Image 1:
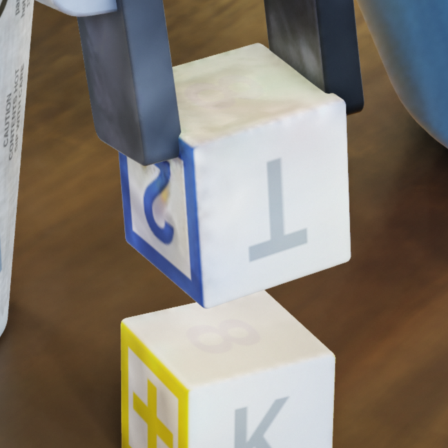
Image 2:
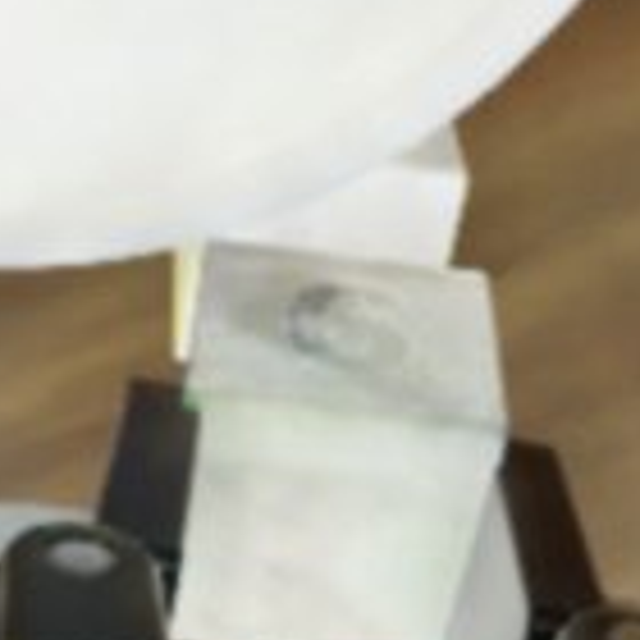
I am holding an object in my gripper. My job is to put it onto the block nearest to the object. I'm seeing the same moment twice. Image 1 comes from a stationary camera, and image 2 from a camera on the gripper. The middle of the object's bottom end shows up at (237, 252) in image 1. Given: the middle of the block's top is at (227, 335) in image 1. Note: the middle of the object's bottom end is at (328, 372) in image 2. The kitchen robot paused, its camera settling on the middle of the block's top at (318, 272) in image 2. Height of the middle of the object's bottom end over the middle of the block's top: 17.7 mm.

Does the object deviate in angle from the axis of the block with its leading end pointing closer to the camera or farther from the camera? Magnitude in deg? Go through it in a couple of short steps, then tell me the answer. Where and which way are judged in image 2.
If it were straight, the object would be seen about 31° from end-on
It's seen about 31° from end-on
Its rear end leans 31 - 31 = 0°
=> 0 degrees

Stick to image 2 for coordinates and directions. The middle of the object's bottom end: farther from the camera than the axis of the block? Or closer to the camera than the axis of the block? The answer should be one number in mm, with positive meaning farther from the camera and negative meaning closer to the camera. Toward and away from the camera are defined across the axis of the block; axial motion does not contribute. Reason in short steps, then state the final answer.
Image 2: leading end at (328, 372), block at (318, 272)
Image 1: leading end at (237, 252), block at (227, 335)
Let g be the gap along the axis, d the offset away from image 2's camera, and s the offset to the right in image 2
s ≈ -0.2 mm
In image 2 it looks 10.8 mm out along the axis: 0.48 g + 0.88 d = 10.8
In image 1 it looks 14.5 mm out along the axis: 0.88 g - 0.35 d + 0.33 s = 14.5
Solving: g = 17.6 mm, d = 2.7 mm
=> +2.7

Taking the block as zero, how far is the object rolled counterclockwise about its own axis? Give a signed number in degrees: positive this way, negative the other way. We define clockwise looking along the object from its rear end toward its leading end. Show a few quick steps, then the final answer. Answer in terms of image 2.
Across its leading end, its midline runs from (189, 355) to (465, 389)
Matched to the block, that would run from (190, 348) to (464, 396)
So it's rolled about 3° counterclockwise
=> +3

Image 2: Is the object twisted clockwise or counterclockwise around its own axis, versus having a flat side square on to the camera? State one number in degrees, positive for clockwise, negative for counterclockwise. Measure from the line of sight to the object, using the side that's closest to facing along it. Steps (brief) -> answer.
Across its leading end, its midline runs from (189, 355) to (465, 389)
Square to the camera, that would run from (188, 367) to (467, 377)
So it's rolled about 6° clockwise
=> +6

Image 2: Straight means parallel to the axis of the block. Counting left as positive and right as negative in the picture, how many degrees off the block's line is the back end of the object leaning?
4°
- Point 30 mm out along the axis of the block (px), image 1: (228, 183)
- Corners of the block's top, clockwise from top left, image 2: (212, 137), (472, 177), (416, 398), (170, 364)
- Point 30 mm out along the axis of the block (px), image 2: (334, 413)
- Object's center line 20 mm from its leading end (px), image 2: (324, 477)
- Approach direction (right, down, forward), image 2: [-0.06, -0.44, 0.90]
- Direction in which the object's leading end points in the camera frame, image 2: [0.02, -0.43, 0.90]
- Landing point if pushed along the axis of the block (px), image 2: (319, 293)
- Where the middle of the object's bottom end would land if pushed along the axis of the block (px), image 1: (236, 340)
